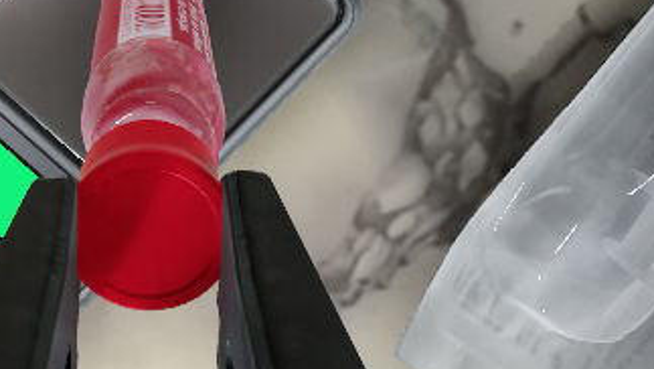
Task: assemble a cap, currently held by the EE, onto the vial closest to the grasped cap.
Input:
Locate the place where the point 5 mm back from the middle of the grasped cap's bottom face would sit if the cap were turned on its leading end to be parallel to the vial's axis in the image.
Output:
(149, 208)
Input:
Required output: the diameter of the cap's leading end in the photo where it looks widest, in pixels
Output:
140
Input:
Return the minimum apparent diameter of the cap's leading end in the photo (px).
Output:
128
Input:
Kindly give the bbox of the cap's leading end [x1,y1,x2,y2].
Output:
[79, 117, 218, 246]
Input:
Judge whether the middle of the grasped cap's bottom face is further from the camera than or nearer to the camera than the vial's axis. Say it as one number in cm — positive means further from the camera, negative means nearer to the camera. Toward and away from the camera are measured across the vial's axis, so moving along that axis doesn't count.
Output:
0.0
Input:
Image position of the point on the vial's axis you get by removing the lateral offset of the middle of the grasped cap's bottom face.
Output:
(153, 180)
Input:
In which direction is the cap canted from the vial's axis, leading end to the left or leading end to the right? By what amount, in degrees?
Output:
0 deg
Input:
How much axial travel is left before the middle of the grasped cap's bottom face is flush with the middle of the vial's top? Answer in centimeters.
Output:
0.4 cm
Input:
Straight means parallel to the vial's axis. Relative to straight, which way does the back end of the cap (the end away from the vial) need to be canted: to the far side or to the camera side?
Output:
Camera side
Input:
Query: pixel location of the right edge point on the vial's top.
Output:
(219, 162)
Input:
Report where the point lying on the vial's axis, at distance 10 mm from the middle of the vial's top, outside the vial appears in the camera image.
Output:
(154, 212)
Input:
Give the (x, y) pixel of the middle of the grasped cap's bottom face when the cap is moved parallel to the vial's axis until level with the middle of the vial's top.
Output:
(149, 164)
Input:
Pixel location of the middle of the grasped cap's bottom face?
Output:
(149, 182)
